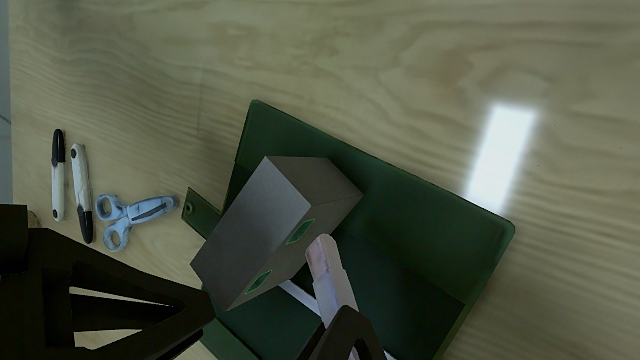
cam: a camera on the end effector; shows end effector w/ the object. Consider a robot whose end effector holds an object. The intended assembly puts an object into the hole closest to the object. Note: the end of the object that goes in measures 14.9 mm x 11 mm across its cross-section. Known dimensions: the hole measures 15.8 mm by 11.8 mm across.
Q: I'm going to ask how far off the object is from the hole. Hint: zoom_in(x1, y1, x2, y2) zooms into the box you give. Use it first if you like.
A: zoom_in(280, 200, 430, 350)
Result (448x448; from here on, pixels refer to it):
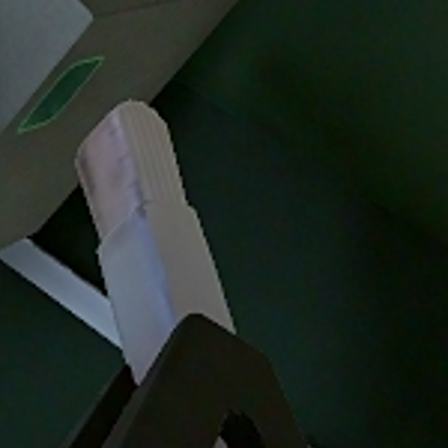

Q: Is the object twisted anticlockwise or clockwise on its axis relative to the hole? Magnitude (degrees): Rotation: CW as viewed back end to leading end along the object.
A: anticlockwise, 9°

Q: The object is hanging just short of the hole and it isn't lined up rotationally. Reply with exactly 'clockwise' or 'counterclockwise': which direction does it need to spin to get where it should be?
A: clockwise

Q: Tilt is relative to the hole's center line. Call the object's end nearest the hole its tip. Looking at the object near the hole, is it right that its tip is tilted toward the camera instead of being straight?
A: No

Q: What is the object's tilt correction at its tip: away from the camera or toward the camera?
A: The tip needs 23° toward the camera.

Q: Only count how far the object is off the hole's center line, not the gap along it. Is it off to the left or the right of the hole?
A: right

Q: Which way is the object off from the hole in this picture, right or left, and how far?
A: Right, 3.4 mm

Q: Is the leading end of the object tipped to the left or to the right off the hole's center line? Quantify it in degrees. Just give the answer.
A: right, 22°

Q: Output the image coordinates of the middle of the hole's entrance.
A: (61, 94)

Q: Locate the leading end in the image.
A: (114, 124)

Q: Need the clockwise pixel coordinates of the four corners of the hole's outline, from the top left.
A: (69, 67), (104, 57), (53, 118), (16, 131)

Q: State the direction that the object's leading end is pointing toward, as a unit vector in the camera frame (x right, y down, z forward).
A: [-0.24, -0.71, 0.66]

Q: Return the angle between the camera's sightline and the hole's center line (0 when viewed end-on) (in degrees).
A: 75°

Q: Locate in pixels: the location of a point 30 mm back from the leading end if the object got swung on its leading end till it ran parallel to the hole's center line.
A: (237, 261)

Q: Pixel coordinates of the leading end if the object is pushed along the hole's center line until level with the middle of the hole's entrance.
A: (76, 81)
